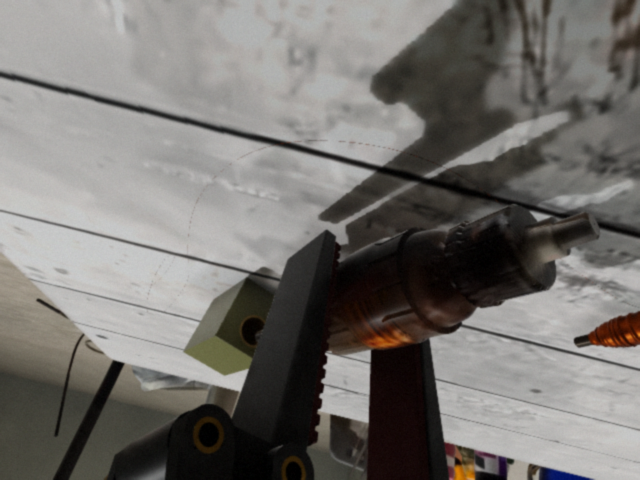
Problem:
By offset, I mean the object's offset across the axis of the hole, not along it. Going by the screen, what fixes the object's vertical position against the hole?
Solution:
Bring it higher
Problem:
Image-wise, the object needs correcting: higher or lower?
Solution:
Higher
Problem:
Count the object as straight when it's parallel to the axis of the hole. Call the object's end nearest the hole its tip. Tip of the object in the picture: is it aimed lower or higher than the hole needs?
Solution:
higher
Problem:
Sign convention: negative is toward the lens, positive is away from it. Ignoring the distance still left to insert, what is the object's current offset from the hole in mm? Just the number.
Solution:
-1.2
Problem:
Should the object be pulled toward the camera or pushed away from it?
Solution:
pushed
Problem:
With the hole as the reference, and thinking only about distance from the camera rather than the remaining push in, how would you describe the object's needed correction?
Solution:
Further from the camera
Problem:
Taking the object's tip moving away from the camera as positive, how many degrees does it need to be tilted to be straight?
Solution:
3°
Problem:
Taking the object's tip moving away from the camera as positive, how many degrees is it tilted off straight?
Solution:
-3°
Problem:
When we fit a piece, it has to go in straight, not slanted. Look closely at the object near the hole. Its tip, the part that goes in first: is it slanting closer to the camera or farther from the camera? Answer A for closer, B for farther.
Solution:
A
